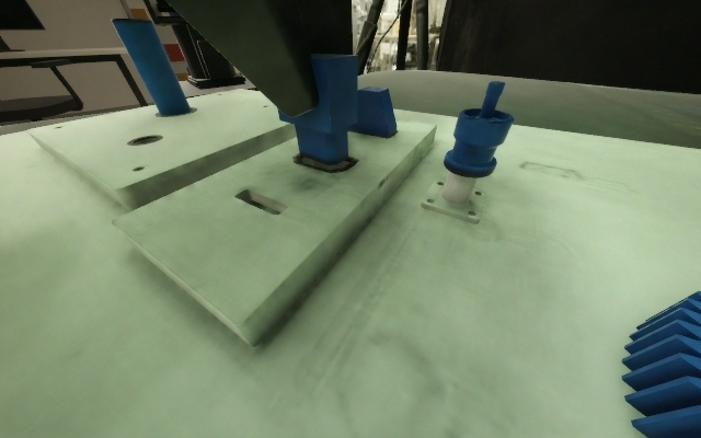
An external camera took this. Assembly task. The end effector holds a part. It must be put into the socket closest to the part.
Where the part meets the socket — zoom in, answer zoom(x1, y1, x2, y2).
zoom(260, 40, 460, 240)
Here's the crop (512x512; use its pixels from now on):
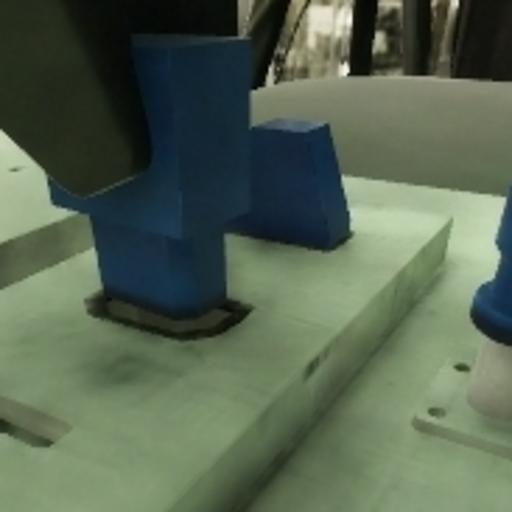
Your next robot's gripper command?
Move the part 4.6 mm to the far side. Then guide it straight in.
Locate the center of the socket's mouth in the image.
(162, 308)
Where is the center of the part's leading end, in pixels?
(158, 296)
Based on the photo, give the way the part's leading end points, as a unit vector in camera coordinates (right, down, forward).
[0.02, 0.76, 0.65]
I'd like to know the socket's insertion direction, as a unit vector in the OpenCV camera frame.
[0.01, 0.77, 0.64]
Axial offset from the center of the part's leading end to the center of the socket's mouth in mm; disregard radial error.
3.8 mm
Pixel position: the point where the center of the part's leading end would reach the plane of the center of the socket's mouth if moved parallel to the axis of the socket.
(161, 323)
